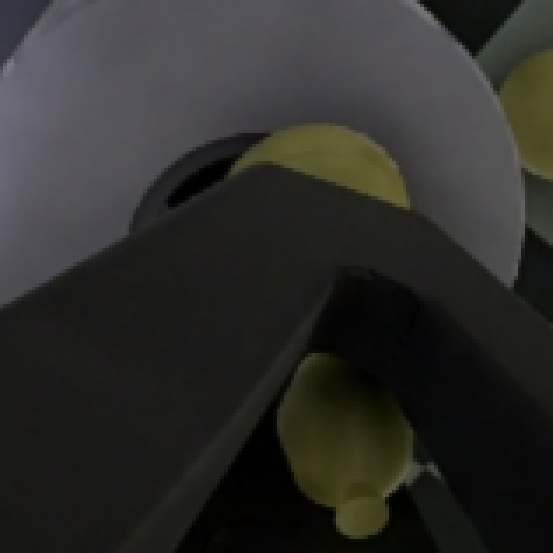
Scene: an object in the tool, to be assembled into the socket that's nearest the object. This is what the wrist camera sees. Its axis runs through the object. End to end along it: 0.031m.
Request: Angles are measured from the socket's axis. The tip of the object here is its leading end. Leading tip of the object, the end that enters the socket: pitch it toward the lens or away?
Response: Away
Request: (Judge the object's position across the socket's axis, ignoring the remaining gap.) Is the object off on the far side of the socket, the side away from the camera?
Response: No
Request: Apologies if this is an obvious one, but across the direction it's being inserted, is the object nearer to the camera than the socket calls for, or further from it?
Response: nearer
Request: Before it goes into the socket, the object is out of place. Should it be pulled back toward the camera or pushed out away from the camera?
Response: Pushed out
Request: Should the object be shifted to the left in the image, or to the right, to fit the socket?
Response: It should be shifted to the left.
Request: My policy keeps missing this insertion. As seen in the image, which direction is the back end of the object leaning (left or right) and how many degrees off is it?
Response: Left, 5 degrees
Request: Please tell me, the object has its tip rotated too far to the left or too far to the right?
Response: Too far to the right.
